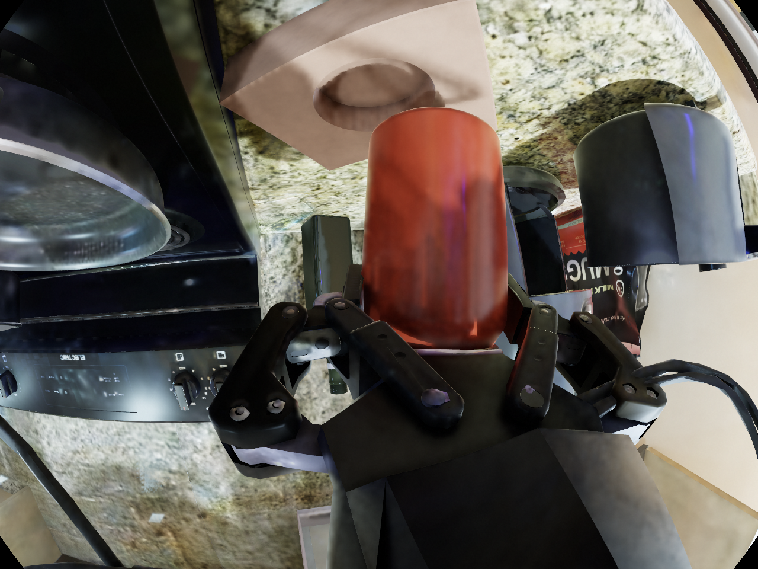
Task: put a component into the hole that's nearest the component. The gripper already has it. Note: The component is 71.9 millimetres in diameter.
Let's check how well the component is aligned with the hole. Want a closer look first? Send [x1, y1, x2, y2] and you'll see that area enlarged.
[260, 30, 730, 500]
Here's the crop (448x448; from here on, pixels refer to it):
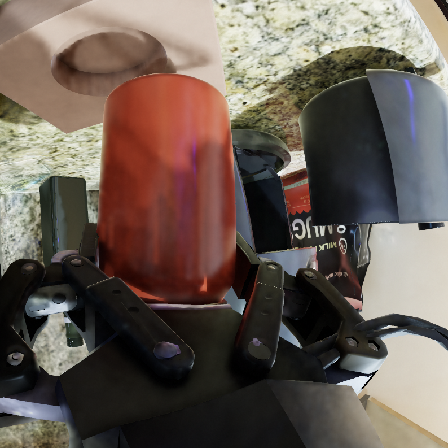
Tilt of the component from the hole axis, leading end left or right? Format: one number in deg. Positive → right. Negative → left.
7.6
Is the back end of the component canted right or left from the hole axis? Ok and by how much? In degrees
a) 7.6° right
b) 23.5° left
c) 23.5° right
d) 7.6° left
d
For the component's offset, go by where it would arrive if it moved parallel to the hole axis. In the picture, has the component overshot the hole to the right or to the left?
It has overshot to the right.
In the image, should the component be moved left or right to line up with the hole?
Left
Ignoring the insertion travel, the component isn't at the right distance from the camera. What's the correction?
Move it farther from the camera.
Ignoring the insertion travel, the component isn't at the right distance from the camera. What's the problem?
It's too close to the camera.
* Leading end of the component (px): (166, 105)
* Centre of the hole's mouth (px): (109, 66)
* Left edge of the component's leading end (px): (108, 106)
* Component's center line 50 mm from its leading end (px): (167, 187)
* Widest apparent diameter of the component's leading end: 117 px
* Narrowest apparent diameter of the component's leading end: 60 px
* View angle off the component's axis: 59.1°
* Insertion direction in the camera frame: [-0.09, -0.99, 0.08]
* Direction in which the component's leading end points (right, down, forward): [0.04, -1.00, 0.08]
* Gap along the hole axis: 36.7 mm
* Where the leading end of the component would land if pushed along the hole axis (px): (157, 58)
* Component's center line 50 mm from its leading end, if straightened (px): (179, 187)
